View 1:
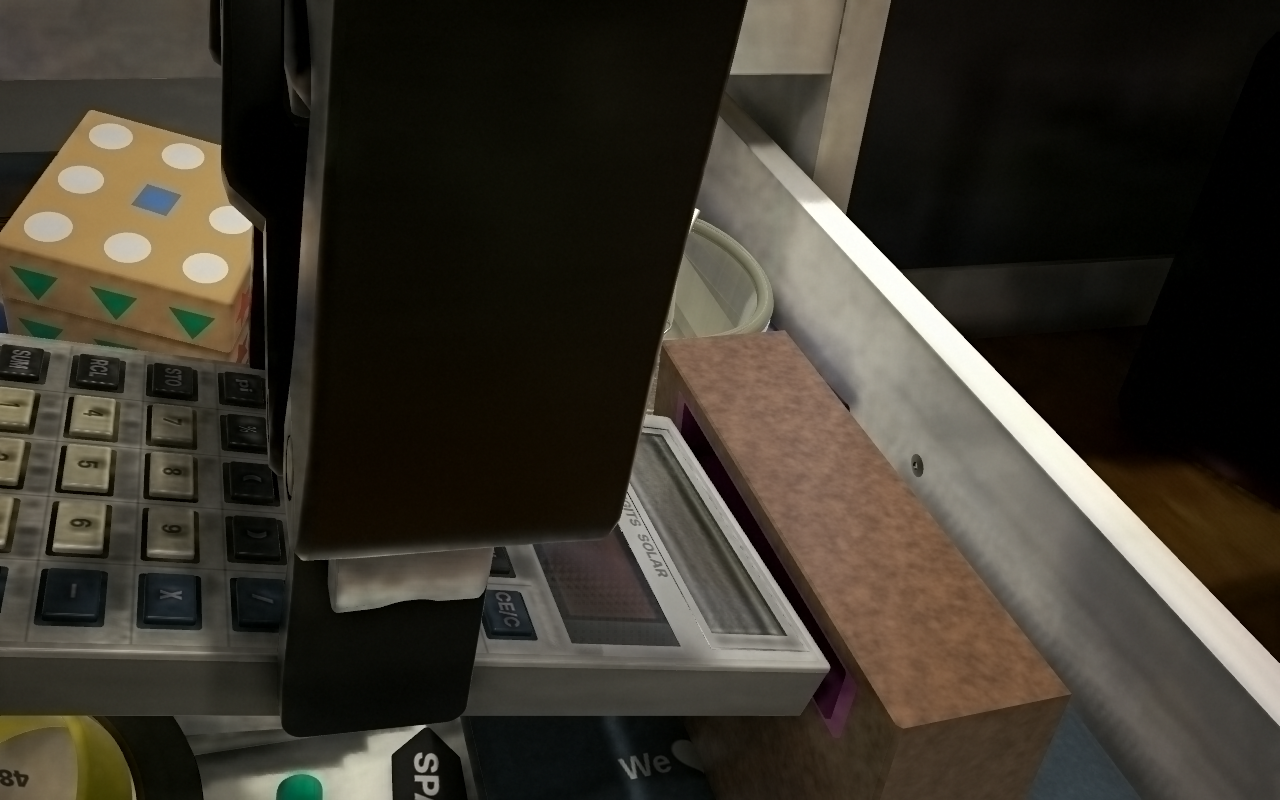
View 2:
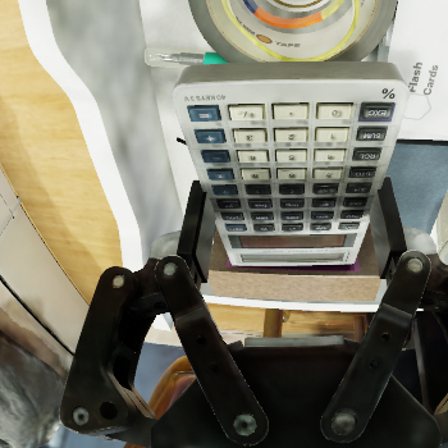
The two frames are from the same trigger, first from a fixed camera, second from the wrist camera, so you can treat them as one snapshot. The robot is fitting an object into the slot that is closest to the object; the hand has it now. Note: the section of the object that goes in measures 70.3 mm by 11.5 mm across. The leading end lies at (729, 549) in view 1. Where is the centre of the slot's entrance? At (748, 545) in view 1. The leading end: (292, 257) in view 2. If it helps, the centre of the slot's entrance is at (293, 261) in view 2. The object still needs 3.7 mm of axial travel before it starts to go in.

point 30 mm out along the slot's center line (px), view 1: (581, 569)
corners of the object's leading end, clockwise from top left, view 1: (670, 416), (832, 666), (804, 721), (652, 463)
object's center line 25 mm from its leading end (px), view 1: (597, 540)
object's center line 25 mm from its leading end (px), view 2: (292, 238)
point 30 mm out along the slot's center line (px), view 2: (293, 227)
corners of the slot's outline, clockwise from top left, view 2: (234, 250), (353, 253), (354, 270), (231, 266)
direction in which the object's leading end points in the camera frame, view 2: [0.02, 0.61, 0.79]
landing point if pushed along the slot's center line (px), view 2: (292, 260)
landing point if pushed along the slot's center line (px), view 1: (748, 547)
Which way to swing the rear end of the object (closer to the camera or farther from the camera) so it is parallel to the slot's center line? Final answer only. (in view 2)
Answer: farther
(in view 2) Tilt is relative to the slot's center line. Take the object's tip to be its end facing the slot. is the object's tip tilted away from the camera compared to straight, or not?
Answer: yes
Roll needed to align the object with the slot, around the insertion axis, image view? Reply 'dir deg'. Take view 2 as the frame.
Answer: cw 3.0
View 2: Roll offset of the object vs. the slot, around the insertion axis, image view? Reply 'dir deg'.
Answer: ccw 3.0
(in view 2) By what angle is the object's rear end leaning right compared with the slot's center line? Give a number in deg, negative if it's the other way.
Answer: -0.4
